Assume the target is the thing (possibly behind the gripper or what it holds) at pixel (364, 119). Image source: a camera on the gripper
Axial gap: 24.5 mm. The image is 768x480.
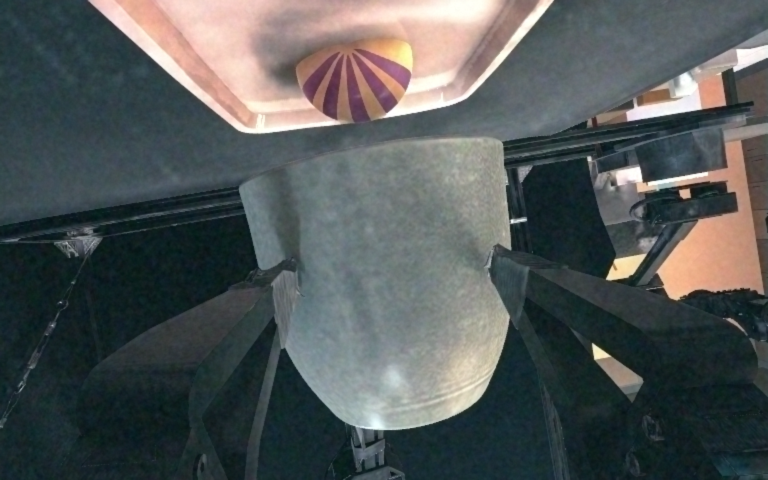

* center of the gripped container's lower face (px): [372, 168]
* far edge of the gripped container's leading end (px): [375, 183]
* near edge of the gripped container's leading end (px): [367, 141]
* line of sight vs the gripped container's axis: 81 degrees
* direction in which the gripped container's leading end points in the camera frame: [-0.16, -0.99, -0.02]
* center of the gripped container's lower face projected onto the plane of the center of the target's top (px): [364, 118]
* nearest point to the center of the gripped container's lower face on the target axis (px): [372, 169]

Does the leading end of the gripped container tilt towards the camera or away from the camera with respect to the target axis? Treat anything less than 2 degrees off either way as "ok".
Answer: ok

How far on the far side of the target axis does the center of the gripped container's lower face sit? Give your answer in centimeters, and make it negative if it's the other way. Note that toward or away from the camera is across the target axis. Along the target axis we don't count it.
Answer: -0.2

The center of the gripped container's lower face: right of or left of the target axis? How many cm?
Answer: 0.0 cm
